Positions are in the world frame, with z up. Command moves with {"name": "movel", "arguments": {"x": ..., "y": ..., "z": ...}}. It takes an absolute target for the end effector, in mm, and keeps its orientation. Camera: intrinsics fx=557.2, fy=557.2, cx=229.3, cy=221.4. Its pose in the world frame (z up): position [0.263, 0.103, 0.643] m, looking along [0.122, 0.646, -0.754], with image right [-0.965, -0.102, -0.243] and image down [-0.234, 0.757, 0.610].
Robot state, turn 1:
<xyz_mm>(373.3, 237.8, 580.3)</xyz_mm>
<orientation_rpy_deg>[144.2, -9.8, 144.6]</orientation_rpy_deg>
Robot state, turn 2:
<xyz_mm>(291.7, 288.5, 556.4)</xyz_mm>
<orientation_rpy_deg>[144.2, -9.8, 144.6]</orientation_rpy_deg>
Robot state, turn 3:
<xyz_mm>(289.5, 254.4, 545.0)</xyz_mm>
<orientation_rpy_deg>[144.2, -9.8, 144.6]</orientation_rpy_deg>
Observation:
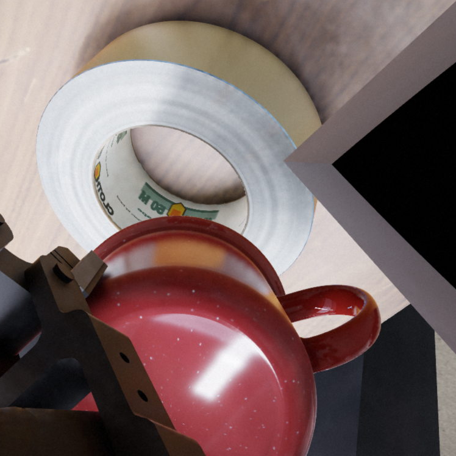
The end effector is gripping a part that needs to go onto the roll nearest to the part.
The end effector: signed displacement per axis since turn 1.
(-83.8, 16.6, -35.3)
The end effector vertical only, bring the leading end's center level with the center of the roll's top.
{"name": "movel", "arguments": {"x": 289.5, "y": 254.4, "z": 479.2}}
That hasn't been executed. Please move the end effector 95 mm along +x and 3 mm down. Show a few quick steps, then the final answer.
Now at (289.5, 254.4, 545.0)
Move by (95.0, 0.0, -3.0)
x: 289.5 + 95.0 = 384.5
y: 254.4 + 0.0 = 254.4
z: 545.0 - 3.0 = 542.0
Final answer: {"name": "movel", "arguments": {"x": 384.5, "y": 254.4, "z": 542.0}}
